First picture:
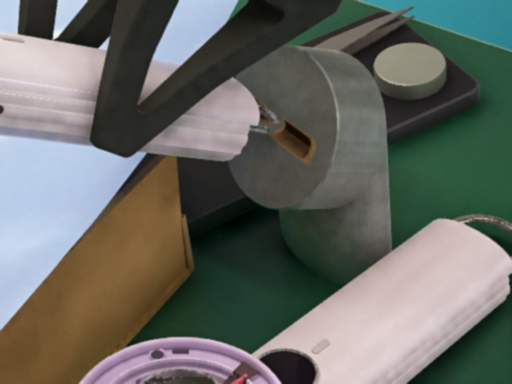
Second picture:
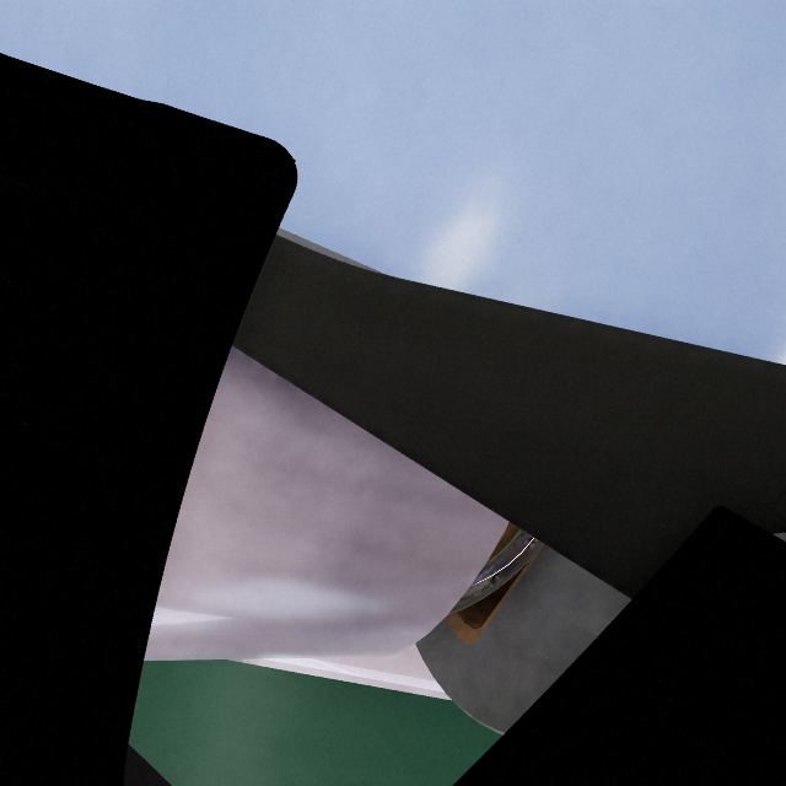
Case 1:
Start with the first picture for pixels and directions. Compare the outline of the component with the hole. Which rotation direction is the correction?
Clockwise
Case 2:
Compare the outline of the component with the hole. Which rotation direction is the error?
Counterclockwise
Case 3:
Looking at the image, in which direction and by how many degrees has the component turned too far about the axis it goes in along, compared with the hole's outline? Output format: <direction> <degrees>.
counterclockwise 2
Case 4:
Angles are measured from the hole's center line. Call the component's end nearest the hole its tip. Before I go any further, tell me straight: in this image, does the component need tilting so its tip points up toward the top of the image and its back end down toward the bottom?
Yes
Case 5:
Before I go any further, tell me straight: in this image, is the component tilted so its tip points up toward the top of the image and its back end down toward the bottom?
No
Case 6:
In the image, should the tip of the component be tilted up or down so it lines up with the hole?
up
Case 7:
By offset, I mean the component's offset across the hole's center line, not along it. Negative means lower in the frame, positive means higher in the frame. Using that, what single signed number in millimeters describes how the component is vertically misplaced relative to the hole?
+4.0 mm
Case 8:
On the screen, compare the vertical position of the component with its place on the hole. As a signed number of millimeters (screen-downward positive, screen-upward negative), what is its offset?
-4.0 mm
